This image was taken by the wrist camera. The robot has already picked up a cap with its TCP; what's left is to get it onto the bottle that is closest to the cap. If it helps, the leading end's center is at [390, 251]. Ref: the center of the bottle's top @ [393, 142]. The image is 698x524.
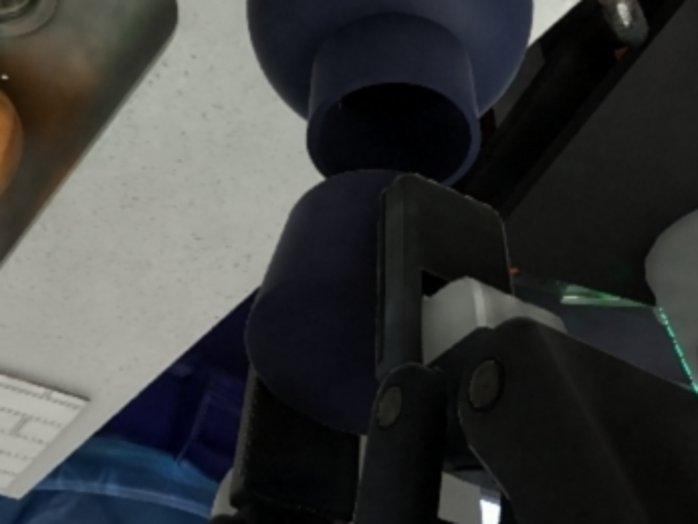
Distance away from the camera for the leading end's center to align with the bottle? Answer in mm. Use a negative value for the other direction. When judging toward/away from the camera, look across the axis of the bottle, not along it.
-10
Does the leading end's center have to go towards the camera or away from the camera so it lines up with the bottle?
Towards
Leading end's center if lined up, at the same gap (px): [395, 216]
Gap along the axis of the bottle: 20 mm
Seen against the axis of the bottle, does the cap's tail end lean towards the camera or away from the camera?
Towards
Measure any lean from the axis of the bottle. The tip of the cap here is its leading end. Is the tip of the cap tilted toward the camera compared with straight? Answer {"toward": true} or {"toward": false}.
{"toward": false}
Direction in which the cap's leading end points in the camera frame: [0.15, -0.56, 0.82]
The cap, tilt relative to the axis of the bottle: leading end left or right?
Right
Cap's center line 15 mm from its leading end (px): [377, 309]
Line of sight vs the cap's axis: 45.2°
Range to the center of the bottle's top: 16.2 cm
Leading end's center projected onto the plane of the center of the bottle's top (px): [388, 177]
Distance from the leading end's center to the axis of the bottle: 10 mm
